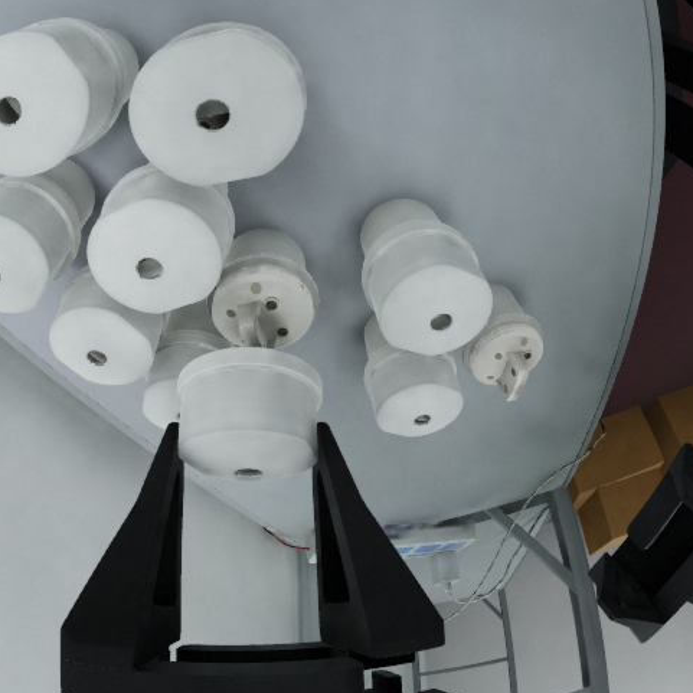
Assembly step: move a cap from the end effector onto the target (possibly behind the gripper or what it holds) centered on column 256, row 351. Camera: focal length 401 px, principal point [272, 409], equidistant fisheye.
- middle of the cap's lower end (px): [249, 388]
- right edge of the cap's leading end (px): [320, 389]
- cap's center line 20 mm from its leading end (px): [248, 440]
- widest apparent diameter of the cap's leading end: 144 px
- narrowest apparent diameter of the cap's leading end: 73 px
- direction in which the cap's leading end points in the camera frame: [-0.01, -0.89, 0.45]
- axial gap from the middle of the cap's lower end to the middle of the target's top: 20.3 mm
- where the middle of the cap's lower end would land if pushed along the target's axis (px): [251, 347]
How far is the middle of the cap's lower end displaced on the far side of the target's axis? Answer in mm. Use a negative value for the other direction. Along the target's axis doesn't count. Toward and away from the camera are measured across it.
-2.2
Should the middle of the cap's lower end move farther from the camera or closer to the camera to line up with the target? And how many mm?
2.2 mm farther
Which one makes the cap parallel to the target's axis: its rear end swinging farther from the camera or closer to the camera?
closer
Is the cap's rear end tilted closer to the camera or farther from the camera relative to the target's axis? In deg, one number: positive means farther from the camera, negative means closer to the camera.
9
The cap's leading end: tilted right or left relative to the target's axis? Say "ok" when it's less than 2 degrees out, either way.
ok
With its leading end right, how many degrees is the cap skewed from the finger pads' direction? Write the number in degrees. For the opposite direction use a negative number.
1
